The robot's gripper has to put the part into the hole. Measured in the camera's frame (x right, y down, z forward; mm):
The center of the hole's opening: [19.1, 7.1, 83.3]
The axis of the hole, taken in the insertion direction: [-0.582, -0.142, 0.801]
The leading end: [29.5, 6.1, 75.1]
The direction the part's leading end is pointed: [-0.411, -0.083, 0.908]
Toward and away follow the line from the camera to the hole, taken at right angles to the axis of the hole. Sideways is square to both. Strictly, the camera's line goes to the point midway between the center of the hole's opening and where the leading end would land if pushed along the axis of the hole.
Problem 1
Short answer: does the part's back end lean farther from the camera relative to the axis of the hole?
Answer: No

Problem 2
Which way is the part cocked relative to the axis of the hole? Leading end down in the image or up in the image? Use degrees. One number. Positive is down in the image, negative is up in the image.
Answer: 1

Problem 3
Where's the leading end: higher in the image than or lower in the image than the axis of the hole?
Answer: Higher

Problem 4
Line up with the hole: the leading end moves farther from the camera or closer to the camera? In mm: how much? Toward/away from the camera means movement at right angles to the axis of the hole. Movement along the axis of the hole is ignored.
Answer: Closer, 3 mm
